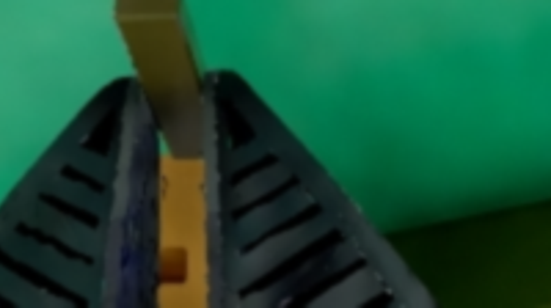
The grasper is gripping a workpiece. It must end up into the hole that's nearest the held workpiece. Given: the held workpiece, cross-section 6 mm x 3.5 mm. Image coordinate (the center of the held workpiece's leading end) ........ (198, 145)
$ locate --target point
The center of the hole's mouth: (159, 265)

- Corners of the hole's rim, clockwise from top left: (133, 246), (187, 246), (186, 283), (131, 283)
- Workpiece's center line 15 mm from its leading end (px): (175, 80)
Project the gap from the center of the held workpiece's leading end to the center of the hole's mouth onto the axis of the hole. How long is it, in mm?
Hard to tell from nearly end-on: probably 16 to 31 mm. A look from the side would help.
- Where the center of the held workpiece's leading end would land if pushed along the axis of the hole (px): (220, 200)
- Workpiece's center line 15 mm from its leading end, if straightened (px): (180, 98)
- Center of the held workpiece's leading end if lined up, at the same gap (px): (127, 218)
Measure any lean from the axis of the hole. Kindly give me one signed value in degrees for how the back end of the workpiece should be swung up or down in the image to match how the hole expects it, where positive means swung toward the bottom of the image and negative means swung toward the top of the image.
+7°
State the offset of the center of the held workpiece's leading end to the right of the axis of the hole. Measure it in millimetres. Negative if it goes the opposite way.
8
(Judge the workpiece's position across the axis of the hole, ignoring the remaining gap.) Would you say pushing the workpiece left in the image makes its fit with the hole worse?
No
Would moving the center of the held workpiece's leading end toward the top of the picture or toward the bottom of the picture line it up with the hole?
Down
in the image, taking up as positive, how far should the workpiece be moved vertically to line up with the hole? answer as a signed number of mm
-7 mm
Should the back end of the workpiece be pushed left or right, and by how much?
Right, 2°
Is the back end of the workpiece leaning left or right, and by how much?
Left, 2°
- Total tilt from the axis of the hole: 8°
